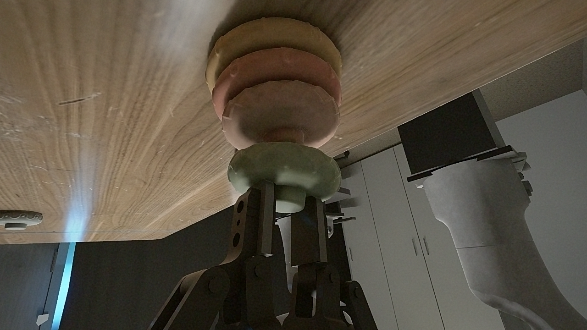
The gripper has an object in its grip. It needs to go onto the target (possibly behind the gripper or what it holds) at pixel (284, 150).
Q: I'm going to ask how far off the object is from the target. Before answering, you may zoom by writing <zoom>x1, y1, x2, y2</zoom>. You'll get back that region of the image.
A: <zoom>230, 120, 390, 280</zoom>
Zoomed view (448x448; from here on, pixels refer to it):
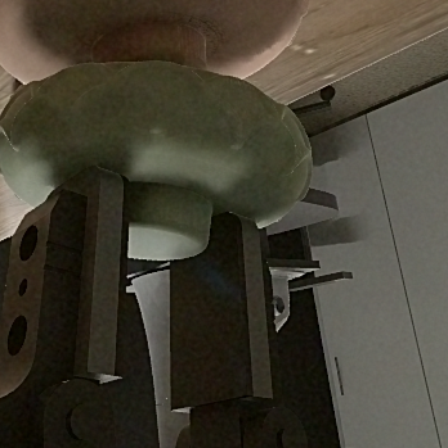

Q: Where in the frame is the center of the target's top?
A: [151, 84]

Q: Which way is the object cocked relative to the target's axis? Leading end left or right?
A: Right

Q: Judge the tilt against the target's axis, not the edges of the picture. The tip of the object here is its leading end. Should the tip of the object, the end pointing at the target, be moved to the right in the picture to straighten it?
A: No

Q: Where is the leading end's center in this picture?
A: [156, 128]

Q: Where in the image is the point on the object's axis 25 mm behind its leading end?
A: [145, 238]

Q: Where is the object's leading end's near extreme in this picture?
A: [150, 52]

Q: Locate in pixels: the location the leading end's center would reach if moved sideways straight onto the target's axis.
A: [156, 129]

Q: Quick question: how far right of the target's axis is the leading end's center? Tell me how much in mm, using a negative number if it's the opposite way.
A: -0.1

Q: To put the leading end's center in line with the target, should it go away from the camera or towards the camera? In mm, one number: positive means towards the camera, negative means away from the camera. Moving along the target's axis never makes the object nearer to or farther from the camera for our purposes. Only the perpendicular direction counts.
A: -0.1

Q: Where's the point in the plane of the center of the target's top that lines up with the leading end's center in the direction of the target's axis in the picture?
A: [151, 84]

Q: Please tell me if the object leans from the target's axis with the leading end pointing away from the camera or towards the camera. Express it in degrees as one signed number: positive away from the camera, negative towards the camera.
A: 5

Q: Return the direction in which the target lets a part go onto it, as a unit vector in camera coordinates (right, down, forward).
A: [-0.11, -0.93, 0.36]
